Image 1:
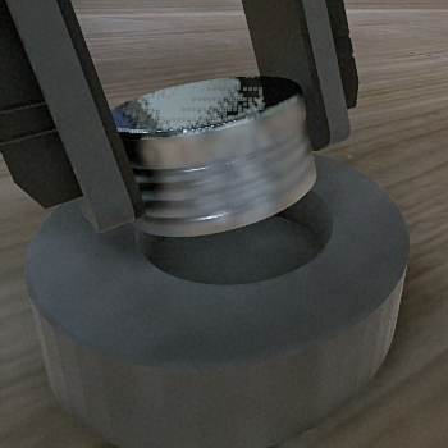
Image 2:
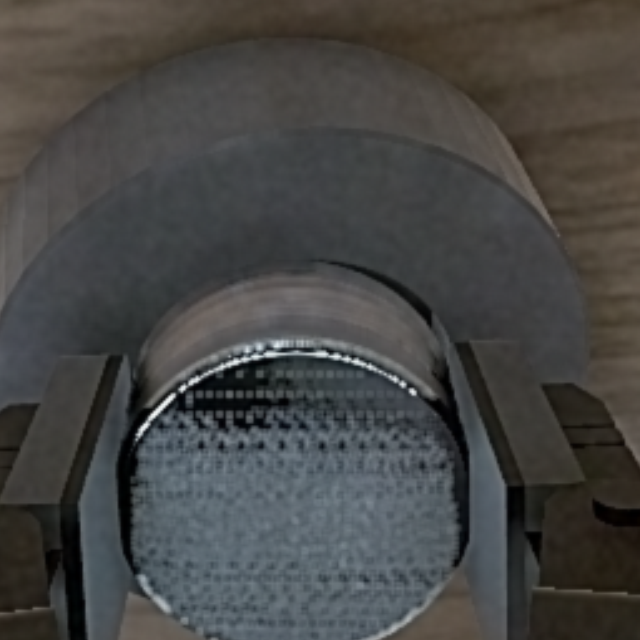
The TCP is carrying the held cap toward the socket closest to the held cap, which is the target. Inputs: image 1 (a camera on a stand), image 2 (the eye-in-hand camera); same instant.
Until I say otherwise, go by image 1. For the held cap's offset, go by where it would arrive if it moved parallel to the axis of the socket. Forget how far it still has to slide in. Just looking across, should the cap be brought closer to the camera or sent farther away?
closer

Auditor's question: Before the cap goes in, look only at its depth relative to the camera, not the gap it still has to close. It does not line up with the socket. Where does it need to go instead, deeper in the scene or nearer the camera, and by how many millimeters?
Nearer the camera, 2.6 mm

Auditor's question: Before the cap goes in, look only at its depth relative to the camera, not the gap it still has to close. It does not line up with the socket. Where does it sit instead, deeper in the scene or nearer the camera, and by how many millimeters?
Deeper in the scene, 2.6 mm

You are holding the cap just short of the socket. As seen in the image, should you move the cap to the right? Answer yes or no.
Yes

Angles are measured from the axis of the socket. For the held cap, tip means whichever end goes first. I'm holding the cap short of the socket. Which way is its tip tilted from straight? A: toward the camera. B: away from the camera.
A

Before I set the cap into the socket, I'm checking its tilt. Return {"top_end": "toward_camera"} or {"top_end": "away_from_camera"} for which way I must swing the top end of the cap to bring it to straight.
{"top_end": "toward_camera"}

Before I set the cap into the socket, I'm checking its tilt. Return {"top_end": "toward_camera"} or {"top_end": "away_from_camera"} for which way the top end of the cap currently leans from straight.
{"top_end": "away_from_camera"}

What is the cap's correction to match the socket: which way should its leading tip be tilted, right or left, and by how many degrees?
Left, 12 degrees

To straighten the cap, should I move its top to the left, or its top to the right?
Top to the right

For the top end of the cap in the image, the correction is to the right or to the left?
right
